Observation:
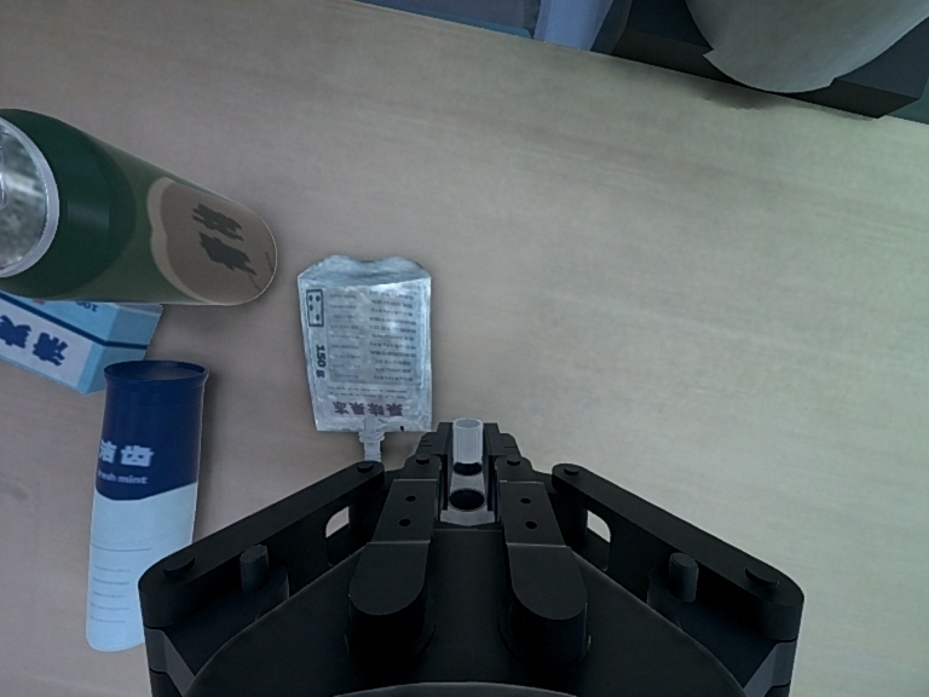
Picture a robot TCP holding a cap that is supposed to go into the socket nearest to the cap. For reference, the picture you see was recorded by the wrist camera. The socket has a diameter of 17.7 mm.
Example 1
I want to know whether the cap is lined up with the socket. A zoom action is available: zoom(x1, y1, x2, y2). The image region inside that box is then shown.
zoom(420, 430, 560, 570)
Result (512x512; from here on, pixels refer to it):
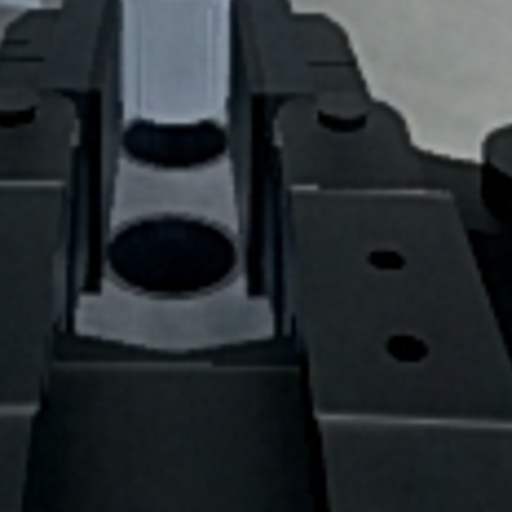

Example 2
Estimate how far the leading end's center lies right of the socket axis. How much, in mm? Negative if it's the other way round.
0.1

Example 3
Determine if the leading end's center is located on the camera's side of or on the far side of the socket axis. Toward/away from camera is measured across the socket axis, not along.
camera's side

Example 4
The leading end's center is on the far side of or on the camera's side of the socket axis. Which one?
camera's side

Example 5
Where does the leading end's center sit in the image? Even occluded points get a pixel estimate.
(173, 103)

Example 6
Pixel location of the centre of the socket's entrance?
(171, 253)

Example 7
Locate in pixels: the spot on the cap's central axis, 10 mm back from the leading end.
(174, 29)

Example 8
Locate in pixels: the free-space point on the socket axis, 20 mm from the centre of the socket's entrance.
(173, 112)

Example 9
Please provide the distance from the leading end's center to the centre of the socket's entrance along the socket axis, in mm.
22.9 mm

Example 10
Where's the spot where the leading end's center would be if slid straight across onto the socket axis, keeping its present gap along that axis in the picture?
(173, 91)

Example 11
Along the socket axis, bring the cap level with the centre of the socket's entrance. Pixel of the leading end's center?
(171, 269)

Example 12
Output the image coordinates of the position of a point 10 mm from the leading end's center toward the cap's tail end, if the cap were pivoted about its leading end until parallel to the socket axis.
(174, 29)
